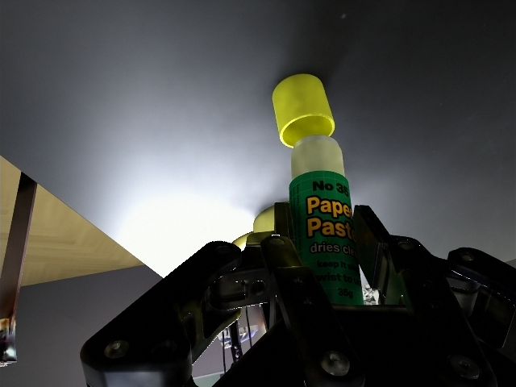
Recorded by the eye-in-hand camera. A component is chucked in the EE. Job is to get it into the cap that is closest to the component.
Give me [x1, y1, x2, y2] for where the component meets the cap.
[220, 80, 490, 350]
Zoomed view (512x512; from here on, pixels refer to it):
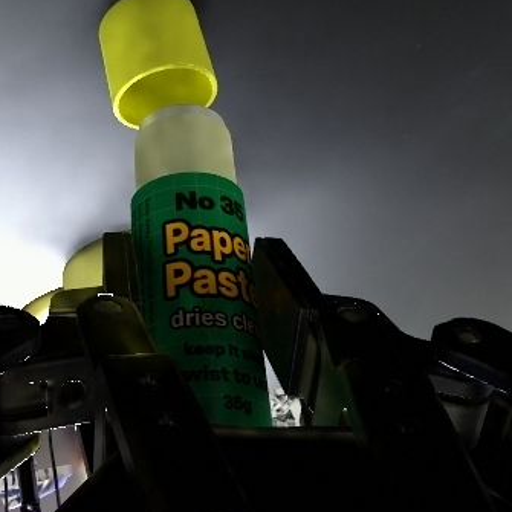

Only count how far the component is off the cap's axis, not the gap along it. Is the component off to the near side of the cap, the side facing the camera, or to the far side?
far

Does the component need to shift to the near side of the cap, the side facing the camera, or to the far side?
near

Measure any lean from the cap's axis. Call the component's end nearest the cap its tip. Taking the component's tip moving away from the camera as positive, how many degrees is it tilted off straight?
6°

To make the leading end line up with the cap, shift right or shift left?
left
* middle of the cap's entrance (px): (165, 99)
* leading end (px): (181, 130)
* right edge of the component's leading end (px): (225, 123)
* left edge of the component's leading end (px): (138, 137)
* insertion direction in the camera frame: [-0.14, -0.88, 0.45]
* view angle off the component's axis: 52 degrees
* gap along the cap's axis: 10 mm
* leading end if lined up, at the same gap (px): (172, 126)
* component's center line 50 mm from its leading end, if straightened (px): (223, 293)
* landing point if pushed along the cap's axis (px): (174, 103)
